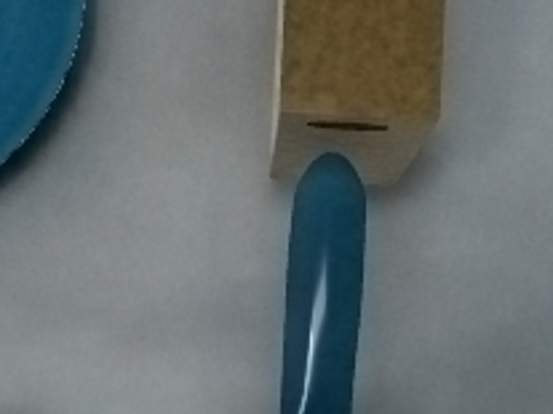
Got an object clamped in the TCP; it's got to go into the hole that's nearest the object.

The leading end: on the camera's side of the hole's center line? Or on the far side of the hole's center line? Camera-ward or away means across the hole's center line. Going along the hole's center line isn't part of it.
Far side

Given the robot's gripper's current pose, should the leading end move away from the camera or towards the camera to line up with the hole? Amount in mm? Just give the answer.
4.8 mm towards

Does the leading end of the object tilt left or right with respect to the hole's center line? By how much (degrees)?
1 deg right

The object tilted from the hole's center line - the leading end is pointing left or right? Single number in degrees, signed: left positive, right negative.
-1

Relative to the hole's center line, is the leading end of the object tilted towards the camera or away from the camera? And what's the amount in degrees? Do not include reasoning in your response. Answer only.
1 deg away
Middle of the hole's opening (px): (348, 126)
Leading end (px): (332, 154)
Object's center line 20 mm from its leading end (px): (326, 267)
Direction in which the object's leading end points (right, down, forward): [0.06, -1.00, 0.06]
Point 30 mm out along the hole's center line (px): (339, 302)
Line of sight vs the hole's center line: 73 deg
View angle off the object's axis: 74 deg
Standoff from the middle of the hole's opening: 3.6 mm
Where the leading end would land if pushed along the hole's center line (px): (333, 134)
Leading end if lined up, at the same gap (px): (347, 147)
